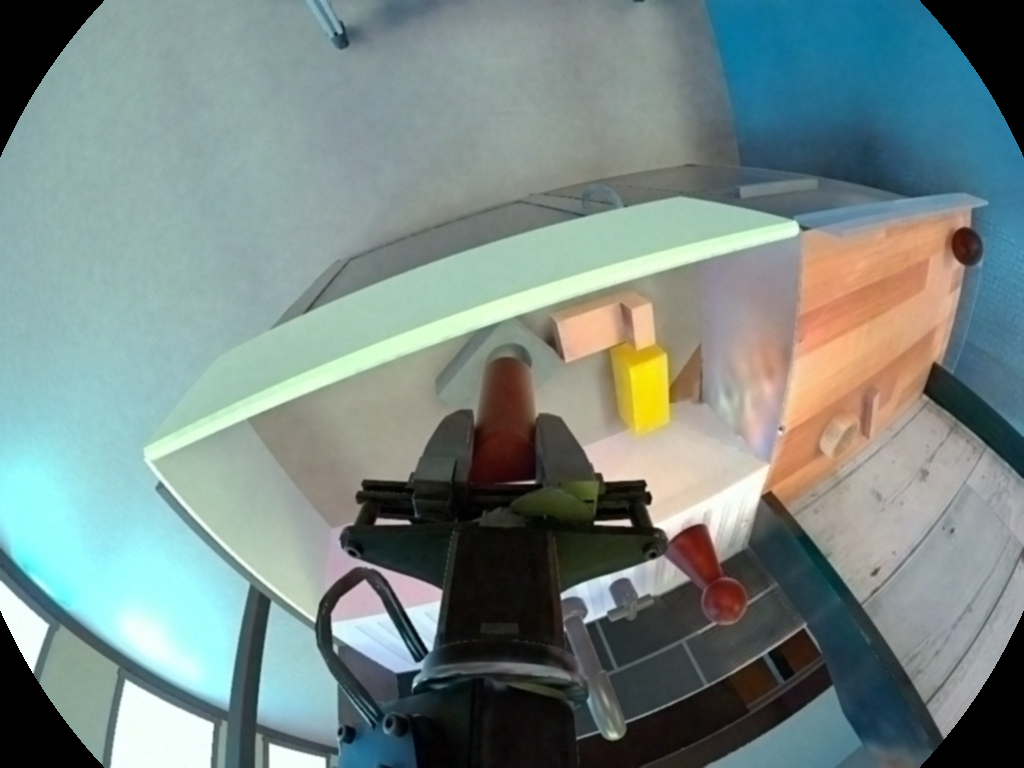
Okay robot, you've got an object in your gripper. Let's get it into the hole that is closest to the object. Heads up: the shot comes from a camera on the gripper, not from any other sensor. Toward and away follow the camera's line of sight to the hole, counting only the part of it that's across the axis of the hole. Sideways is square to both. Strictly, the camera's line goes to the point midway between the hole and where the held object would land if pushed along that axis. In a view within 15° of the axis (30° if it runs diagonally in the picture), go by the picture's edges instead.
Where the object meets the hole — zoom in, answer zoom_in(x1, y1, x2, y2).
zoom_in(410, 270, 660, 520)
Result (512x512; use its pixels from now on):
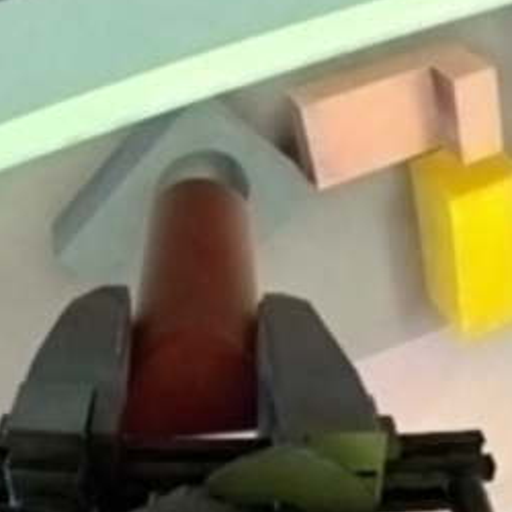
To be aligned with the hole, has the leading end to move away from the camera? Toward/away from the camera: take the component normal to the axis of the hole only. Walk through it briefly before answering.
Leading end at (199, 223), hole at (201, 194)
Gap along the axis ≈ 24.4 mm
Pushed straight in, it lands at (181, 182)
Its miss has a component of 20.0 px toward the camera
Scale that way ≈ 3.09 px/mm
Offset = 20.0 / 3.09 = 6.5 mm
So: yes
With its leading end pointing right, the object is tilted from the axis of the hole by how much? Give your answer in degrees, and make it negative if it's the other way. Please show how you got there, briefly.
Leading end at (199, 223)
50 mm back along its center line: (196, 344)
If it were straight, that would be at (251, 341)
The difference has a component of 51.0 px left
At about 4.95 px/mm, that's 51.0 / 4.95 = 10.3 mm
Its rear end leans asin(10.3 / 50) = 12° that way, so its leading end points right
So: 12
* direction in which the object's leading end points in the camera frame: [0.00, -0.50, 0.87]
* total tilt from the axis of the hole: 13 deg
